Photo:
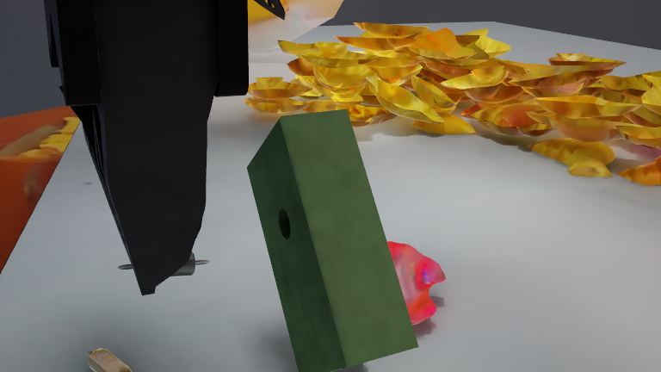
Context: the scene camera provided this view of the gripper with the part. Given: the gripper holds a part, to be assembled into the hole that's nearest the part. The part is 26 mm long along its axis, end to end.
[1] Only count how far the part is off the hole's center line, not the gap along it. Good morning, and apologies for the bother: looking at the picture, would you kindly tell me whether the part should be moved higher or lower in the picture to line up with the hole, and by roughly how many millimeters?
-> Higher, by 7.1 mm
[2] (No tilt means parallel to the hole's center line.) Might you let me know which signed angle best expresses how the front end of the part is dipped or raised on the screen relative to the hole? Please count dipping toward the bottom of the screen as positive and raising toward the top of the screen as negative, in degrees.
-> +7°
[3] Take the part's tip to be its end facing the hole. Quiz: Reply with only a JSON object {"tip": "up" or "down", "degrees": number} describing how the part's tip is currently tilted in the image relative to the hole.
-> {"tip": "down", "degrees": 7}
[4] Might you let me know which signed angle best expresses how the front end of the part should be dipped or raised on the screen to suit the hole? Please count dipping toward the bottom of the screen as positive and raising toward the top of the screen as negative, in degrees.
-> -7°
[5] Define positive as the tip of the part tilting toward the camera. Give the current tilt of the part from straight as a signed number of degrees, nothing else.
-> -3
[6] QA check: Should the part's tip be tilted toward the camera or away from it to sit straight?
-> The tip should be tilted 3° toward the camera.
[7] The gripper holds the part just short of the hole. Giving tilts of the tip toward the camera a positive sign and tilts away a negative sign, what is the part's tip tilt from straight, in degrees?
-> -3°
